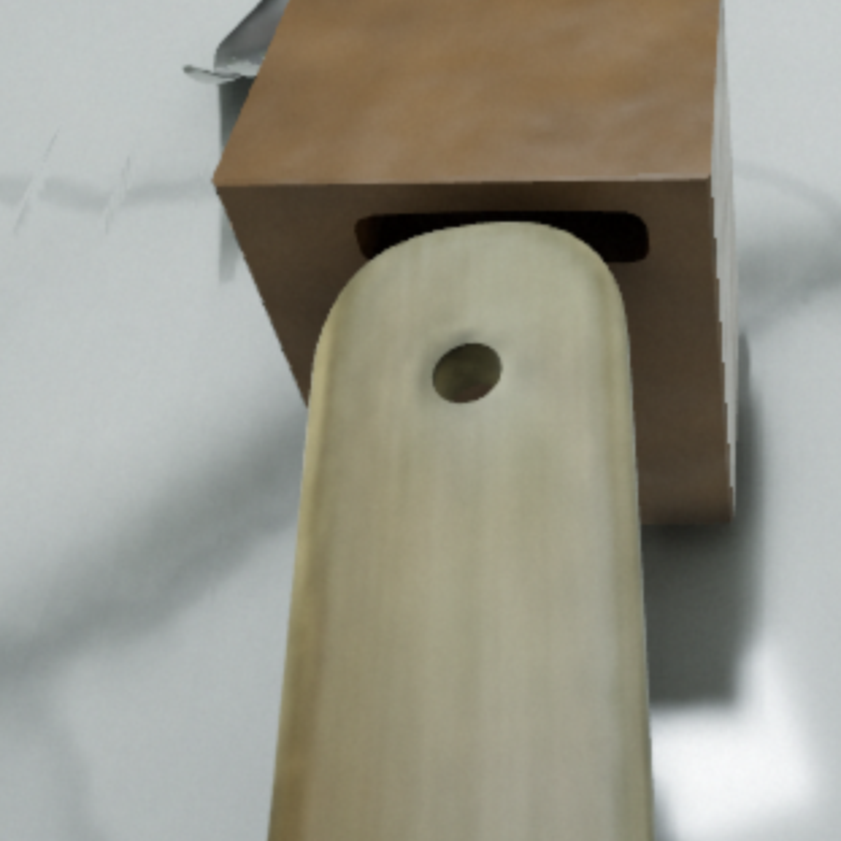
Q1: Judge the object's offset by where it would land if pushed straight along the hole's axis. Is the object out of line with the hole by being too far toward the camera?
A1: Yes
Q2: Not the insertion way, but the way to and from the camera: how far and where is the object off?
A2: 3 mm too close to the camera
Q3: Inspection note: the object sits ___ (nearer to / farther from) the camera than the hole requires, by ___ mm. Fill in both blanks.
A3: Nearer to, 3 mm
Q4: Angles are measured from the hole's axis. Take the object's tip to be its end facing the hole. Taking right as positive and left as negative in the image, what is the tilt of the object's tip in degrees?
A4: -8°
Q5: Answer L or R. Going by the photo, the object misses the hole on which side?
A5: L
